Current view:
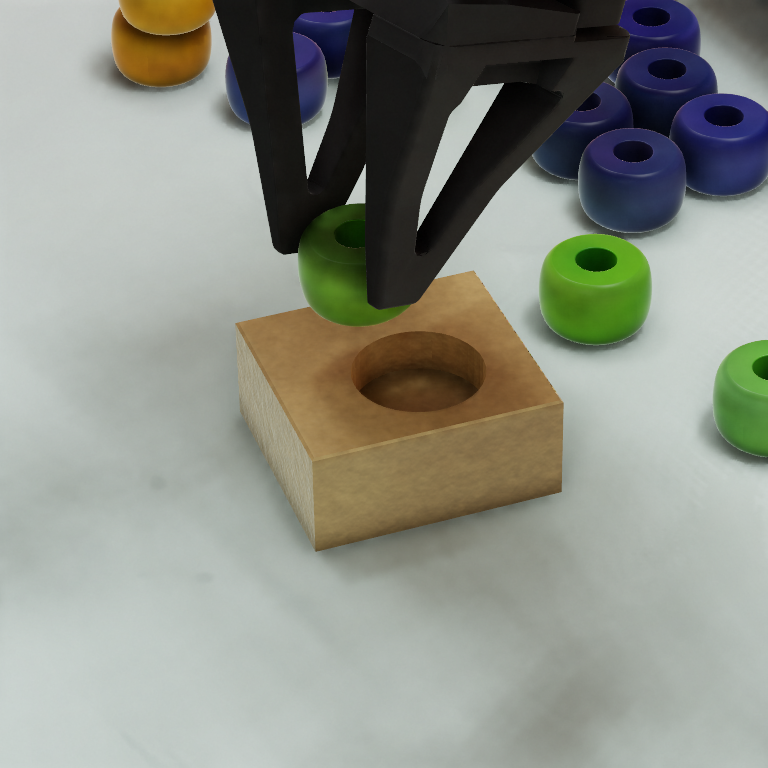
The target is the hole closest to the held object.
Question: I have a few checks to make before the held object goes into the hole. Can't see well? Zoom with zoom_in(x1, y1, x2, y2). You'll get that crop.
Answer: zoom_in(130, 170, 510, 550)
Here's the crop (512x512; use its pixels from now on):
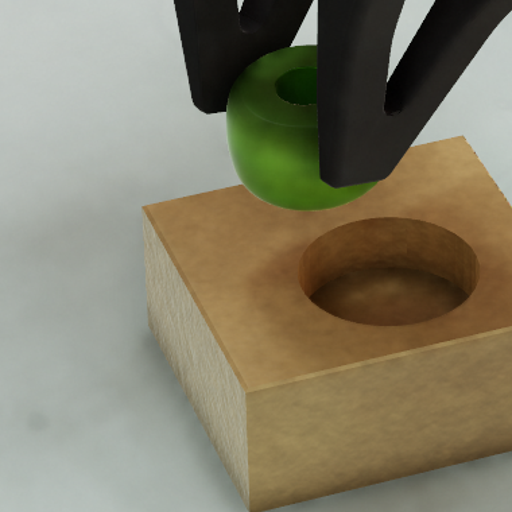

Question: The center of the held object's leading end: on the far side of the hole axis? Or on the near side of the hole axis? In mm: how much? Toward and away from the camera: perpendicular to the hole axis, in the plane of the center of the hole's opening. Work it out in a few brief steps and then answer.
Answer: Bottom at [312, 169], hole at [388, 270]
Gap along the axis ≈ 17.0 mm
Pushed straight in, it lands at [314, 248]
Its miss has a component of 23.9 px to the far side
Scale that way ≈ 3.39 px/mm
Offset = 23.9 / 3.39 = 7.1 mm
Answer: 7.1 mm to the far side

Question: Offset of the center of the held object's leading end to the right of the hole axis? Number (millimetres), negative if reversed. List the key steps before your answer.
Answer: Bottom at [312, 169], hole at [388, 270]
Gap along the axis ≈ 17.0 mm
Pushed straight in, it lands at [314, 248]
Its miss has a component of 73.4 px left
Scale that way ≈ 5.7 px/mm
Offset = 73.4 / 5.7 = 12.9 mm
Answer: -12.9

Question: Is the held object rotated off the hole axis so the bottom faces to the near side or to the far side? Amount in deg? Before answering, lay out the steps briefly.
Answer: Bottom at [312, 169]
10 mm back along its center line: [309, 124]
If it were straight, that would be at [311, 122]
The difference has a component of 2.1 px to the near side
At about 3.3 px/mm, that's 2.1 / 3.3 = 0.6 mm
Its rear end leans asin(0.6 / 10) = 3° that way, so its bottom points to the far side
Answer: 3° to the far side

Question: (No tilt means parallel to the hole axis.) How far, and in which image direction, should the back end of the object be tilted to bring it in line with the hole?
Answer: 2° to the right

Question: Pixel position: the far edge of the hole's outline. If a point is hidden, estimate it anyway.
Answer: [387, 217]

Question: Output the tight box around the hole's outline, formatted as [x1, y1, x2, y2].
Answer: [298, 217, 479, 325]
